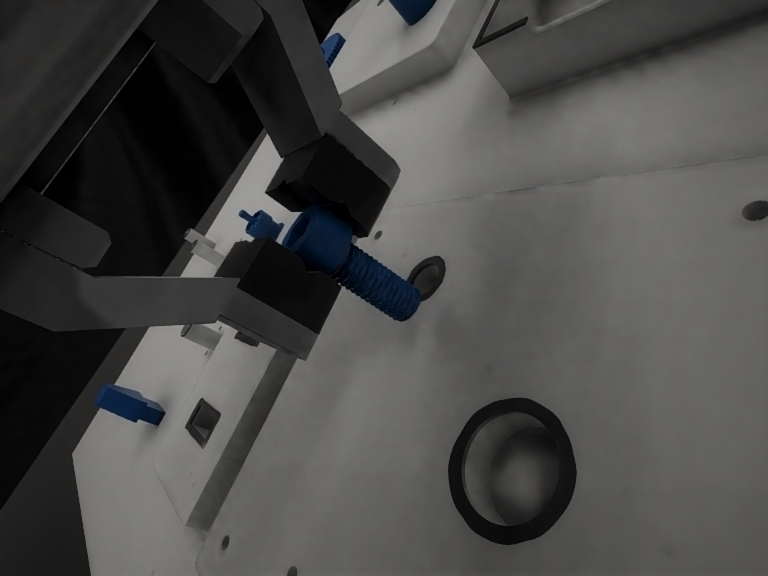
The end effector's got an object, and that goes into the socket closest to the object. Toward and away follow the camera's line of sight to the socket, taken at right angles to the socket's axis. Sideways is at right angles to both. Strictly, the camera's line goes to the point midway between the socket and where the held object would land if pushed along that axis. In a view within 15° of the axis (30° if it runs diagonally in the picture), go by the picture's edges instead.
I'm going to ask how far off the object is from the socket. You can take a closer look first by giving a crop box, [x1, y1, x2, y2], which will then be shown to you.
[310, 210, 540, 440]
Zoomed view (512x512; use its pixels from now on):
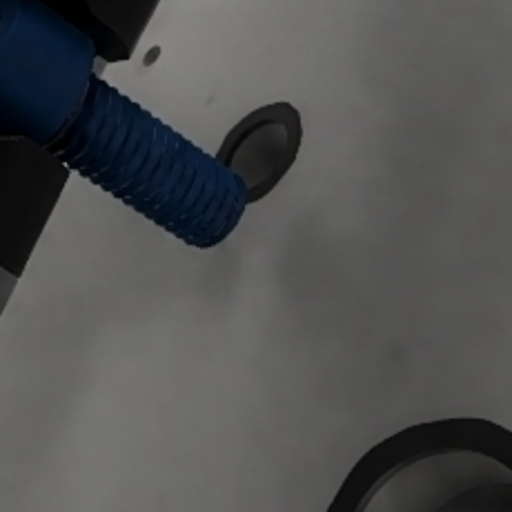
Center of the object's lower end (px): [217, 212]
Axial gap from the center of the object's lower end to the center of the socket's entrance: 7.6 mm

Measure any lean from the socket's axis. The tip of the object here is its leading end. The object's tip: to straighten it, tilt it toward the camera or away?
Away, by 5°.

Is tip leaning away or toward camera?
toward
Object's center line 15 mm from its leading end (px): [96, 131]
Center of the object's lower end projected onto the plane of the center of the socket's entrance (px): [267, 247]

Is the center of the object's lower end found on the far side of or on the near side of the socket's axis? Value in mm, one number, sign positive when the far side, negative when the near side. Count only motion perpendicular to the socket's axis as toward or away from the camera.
-11.0
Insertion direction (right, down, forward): [0.69, 0.48, 0.54]
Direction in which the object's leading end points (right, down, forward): [0.73, 0.49, 0.47]
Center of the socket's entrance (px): [254, 154]
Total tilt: 5°
